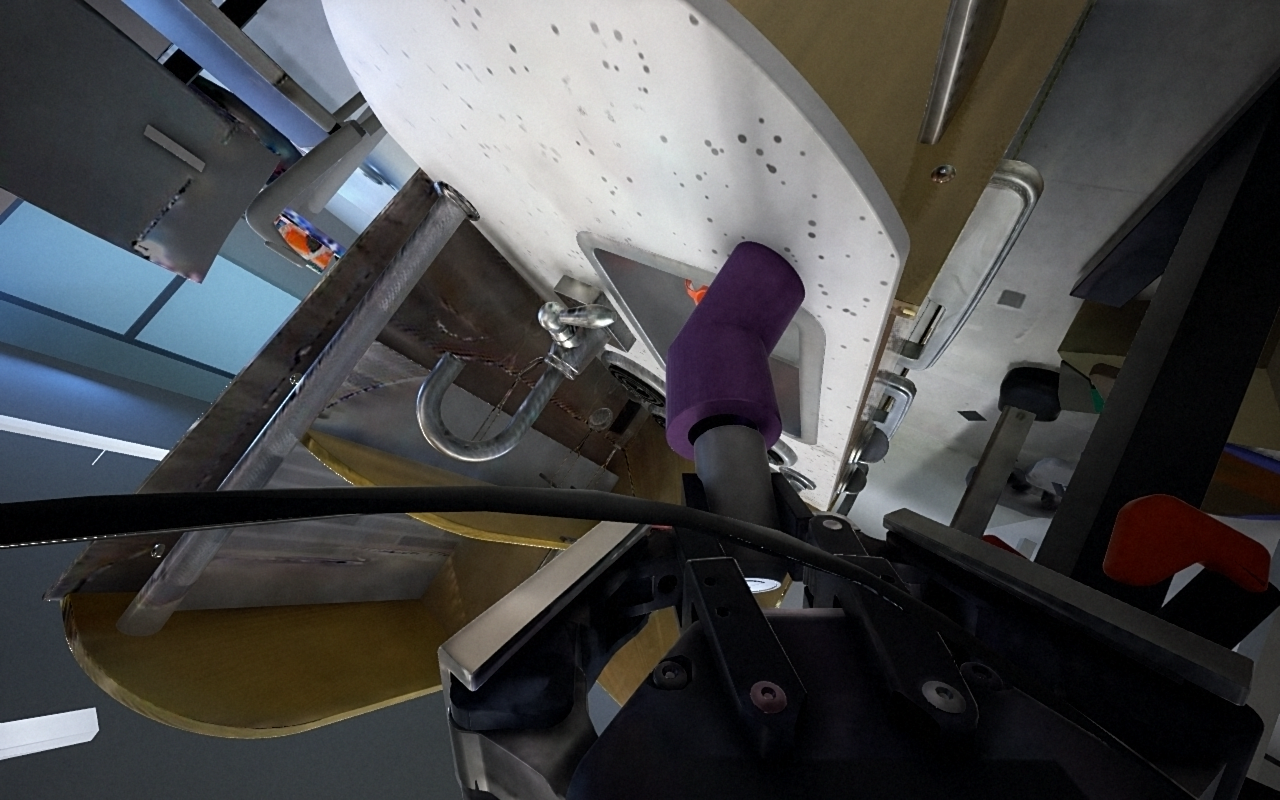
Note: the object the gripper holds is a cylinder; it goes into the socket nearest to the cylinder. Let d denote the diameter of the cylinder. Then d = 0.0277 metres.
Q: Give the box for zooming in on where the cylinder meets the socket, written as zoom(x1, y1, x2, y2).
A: zoom(590, 390, 860, 660)
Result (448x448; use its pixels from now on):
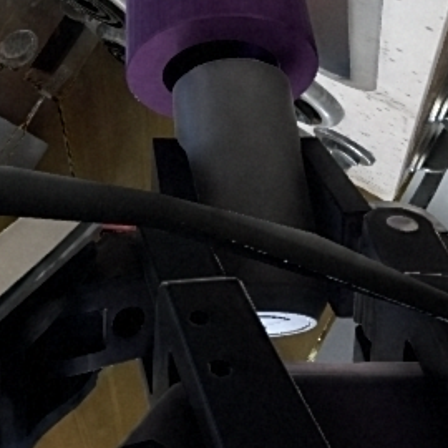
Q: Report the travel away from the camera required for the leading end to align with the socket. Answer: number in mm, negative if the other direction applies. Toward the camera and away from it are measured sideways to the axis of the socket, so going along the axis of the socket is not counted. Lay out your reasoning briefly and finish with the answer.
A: Leading end at (229, 83), socket at (220, 75)
Gap along the axis ≈ 4.0 mm
Pushed straight in, it lands at (228, 70)
Its miss has a component of 4.3 px toward the camera
Scale that way ≈ 2.33 px/mm
Offset = 4.3 / 2.33 = 1.8 mm
Final answer: 1.8
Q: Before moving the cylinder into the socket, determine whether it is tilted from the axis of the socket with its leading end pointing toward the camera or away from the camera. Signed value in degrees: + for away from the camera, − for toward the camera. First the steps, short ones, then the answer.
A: If it were straight, the cylinder would be seen about 56° from end-on
It's seen about 60° from end-on
Its back end leans 60 - 56 = 4° away from the camera, so its leading end points toward the camera
Final answer: -4
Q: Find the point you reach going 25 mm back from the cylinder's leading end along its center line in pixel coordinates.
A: (241, 182)
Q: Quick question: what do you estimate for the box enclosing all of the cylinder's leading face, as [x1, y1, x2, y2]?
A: [173, 53, 286, 110]
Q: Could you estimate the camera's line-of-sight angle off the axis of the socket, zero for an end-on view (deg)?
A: 56
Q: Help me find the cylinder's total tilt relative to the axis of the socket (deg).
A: 4
